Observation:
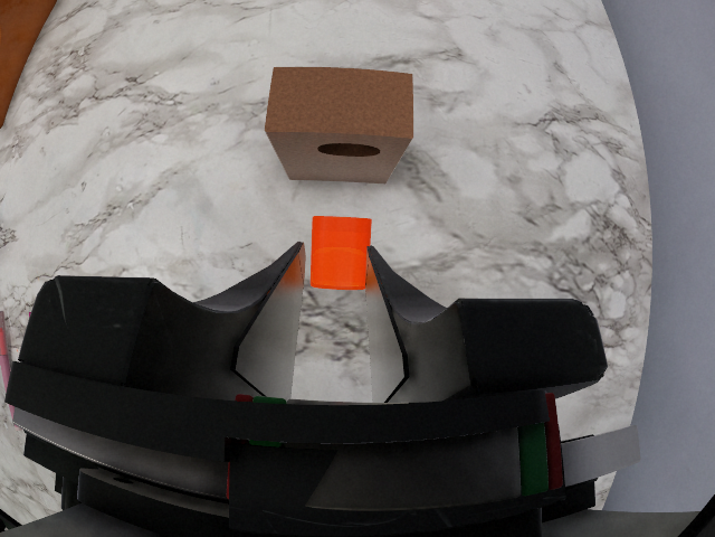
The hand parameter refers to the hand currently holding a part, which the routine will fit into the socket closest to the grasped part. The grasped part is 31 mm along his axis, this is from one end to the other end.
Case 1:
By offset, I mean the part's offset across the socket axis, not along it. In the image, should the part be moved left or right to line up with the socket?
Right
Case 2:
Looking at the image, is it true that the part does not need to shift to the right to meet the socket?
No
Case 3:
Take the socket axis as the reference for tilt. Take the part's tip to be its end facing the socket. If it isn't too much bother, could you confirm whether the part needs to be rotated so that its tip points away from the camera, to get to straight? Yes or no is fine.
Yes
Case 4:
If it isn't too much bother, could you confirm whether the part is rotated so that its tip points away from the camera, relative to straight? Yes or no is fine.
No
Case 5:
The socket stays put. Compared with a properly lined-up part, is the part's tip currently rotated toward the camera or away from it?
The tip is rotated 6° toward the camera.
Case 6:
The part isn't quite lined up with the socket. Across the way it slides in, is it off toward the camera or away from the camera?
away
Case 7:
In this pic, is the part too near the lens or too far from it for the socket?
Too far
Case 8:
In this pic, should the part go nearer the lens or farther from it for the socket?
Nearer
